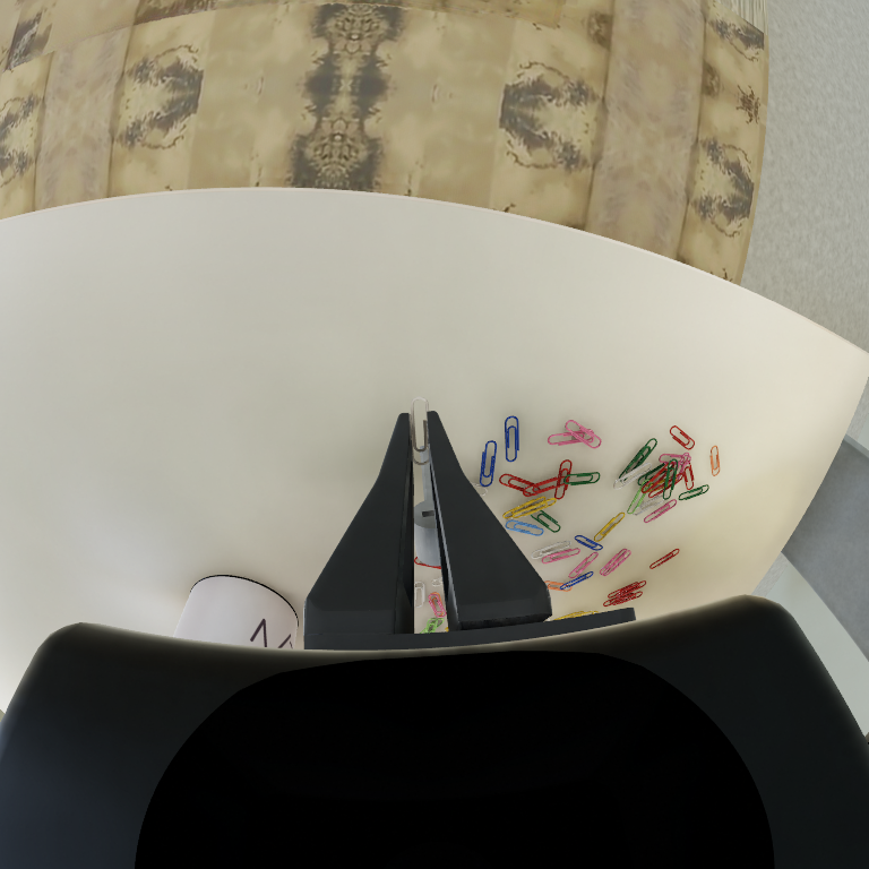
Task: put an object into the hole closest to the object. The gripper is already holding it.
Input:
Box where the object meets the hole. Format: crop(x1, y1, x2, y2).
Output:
crop(340, 370, 540, 570)
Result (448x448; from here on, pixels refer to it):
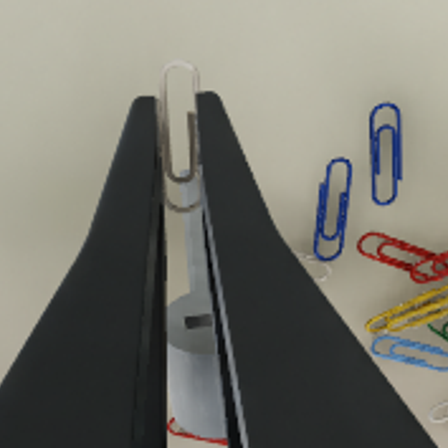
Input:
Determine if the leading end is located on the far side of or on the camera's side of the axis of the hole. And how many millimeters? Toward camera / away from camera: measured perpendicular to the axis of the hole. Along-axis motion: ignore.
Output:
camera's side, 0.1 mm
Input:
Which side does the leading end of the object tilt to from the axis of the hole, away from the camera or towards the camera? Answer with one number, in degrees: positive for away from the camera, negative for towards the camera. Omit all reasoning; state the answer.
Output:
0
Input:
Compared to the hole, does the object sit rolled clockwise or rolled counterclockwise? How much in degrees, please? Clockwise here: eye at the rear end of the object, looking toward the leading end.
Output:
clockwise, 4 degrees
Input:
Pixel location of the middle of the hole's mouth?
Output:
(210, 319)
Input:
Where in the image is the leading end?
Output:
(184, 212)
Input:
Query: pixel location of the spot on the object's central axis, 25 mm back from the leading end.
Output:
(174, 73)
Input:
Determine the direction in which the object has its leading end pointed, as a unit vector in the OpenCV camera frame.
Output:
[0.04, 0.88, 0.47]
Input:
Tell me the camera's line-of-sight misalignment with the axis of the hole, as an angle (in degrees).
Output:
51 degrees
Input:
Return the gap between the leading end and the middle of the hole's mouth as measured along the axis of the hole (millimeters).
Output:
23.2 mm
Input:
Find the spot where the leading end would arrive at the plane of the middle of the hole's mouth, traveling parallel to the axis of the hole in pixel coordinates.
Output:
(198, 321)
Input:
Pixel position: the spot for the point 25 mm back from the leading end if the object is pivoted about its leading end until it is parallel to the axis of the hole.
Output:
(166, 75)
